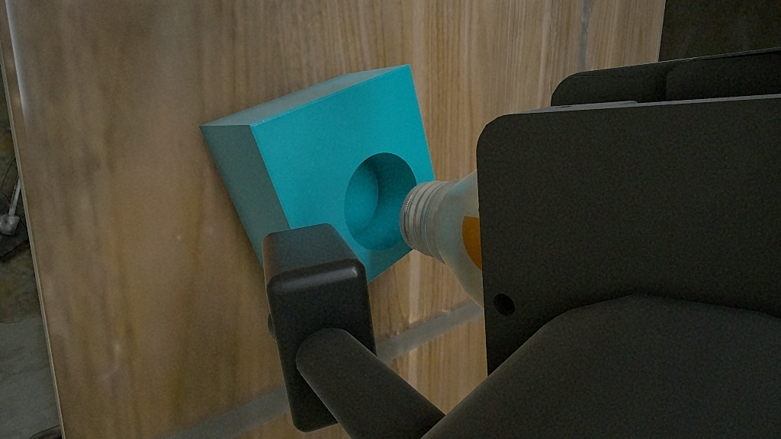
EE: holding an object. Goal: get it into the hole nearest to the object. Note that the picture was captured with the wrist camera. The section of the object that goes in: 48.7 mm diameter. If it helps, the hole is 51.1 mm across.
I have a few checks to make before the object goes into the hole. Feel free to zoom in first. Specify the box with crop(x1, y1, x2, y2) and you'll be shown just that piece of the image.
crop(310, 120, 510, 320)
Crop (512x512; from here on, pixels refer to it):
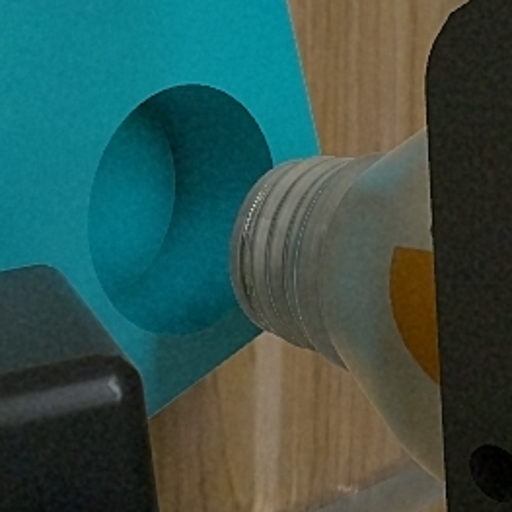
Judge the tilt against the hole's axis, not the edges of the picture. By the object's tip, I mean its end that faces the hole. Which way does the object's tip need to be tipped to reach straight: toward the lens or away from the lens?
Toward the lens, by 2°.
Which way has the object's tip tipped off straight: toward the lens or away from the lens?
Away from the lens, by 2°.
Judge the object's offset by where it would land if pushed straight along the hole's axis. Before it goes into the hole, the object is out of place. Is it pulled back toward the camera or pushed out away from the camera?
Pushed out
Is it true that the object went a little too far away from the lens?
Yes
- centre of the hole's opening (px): (189, 212)
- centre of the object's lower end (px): (293, 247)
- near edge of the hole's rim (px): (90, 192)
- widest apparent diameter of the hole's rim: 252 px
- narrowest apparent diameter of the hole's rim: 186 px
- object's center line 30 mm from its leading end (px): (421, 271)
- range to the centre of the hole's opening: 21.9 cm
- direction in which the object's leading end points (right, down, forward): [-0.65, -0.14, 0.74]
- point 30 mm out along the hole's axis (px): (299, 231)
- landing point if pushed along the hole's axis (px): (199, 229)
